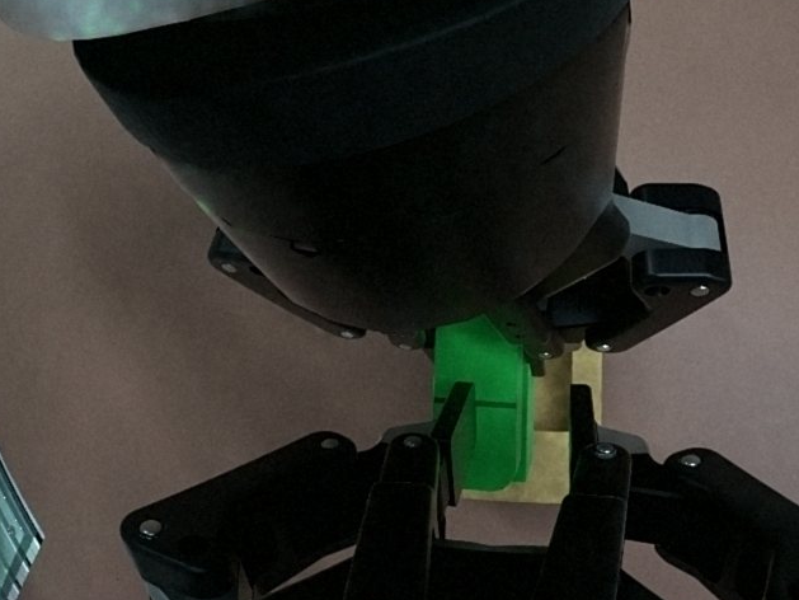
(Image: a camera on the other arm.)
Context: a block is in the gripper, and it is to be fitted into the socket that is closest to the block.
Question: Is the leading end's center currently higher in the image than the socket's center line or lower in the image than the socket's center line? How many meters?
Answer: 0.0107 m lower

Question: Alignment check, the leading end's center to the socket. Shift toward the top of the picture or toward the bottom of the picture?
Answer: Up

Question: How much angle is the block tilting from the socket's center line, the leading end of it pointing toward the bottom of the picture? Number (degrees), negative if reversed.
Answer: -5

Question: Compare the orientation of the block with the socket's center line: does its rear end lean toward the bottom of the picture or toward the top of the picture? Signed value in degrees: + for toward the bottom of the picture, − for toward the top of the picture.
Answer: 5
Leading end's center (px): (496, 386)
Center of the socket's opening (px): (538, 364)
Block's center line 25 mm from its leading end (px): (488, 392)
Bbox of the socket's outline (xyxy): [502, 297, 573, 432]
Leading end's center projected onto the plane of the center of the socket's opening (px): (504, 386)
